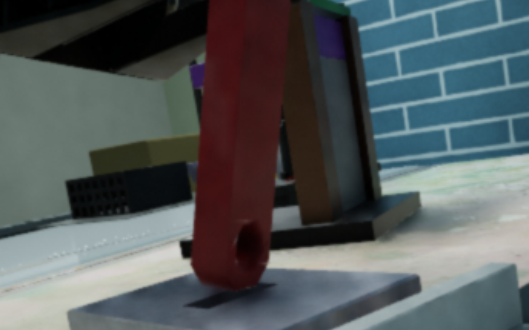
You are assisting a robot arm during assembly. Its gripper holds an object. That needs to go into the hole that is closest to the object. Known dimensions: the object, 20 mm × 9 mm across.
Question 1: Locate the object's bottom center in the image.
(229, 285)
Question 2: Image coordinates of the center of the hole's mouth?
(231, 294)
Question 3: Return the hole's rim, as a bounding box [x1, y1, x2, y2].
[181, 282, 278, 309]
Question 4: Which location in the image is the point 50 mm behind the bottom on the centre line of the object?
(246, 63)
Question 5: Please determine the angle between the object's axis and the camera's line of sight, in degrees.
78.9°
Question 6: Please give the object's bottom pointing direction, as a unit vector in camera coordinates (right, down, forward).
[-0.09, 0.99, 0.12]
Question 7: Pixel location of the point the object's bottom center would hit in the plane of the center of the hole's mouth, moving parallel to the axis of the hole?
(231, 294)
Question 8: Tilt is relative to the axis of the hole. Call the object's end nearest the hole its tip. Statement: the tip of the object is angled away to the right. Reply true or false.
false
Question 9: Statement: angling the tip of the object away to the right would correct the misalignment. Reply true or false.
true
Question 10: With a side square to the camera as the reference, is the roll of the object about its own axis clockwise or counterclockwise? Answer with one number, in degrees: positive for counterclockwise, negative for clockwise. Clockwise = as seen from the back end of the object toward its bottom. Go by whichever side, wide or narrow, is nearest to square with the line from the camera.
-30.5
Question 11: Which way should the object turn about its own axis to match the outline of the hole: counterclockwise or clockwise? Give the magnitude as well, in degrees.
Clockwise, 20.0°
